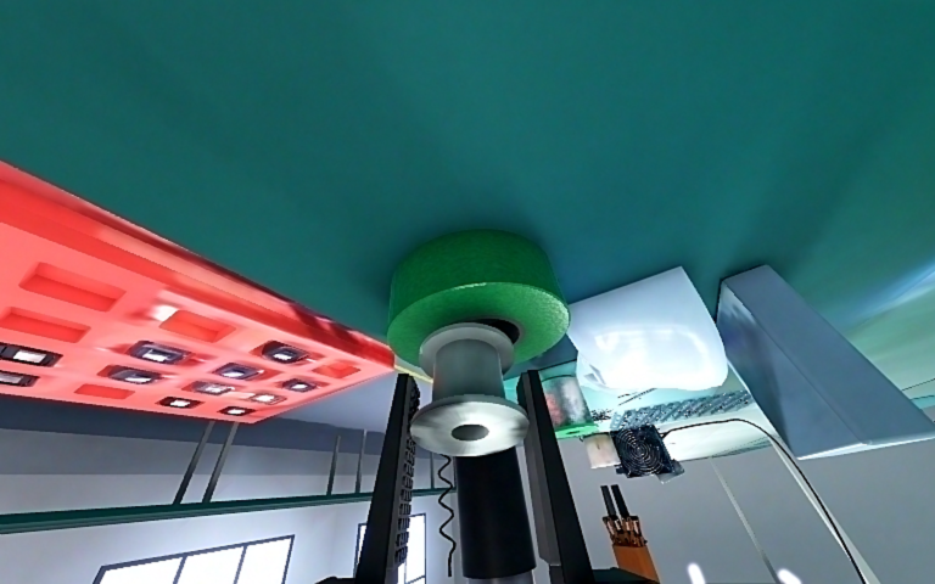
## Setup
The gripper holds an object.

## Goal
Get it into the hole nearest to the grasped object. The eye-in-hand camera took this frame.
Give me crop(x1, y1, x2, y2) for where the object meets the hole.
crop(290, 210, 560, 480)
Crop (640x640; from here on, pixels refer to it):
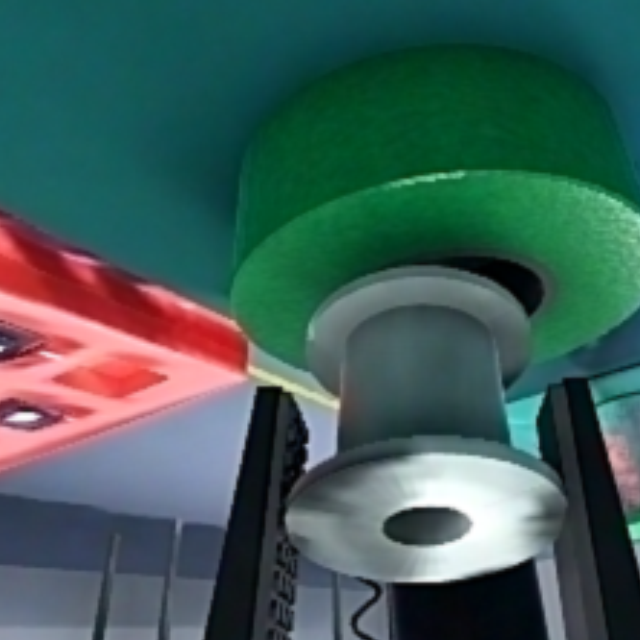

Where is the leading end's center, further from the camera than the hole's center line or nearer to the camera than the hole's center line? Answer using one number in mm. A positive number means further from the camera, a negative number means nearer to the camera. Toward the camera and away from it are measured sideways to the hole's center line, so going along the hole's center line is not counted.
-22.9

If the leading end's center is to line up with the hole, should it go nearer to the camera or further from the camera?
Further

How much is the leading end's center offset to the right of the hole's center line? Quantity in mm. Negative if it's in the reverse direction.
-8.6

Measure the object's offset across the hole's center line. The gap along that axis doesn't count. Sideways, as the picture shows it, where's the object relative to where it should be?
Too far left

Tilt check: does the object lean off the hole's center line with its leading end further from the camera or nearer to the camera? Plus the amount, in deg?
Further, 14°

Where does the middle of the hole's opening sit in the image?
(450, 306)

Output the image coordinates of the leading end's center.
(419, 343)

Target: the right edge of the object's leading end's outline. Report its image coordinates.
(530, 333)

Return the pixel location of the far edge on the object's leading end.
(427, 406)

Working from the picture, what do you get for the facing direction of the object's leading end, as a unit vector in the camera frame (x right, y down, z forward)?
[-0.04, -0.63, 0.77]

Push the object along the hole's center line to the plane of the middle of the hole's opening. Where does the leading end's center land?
(411, 267)
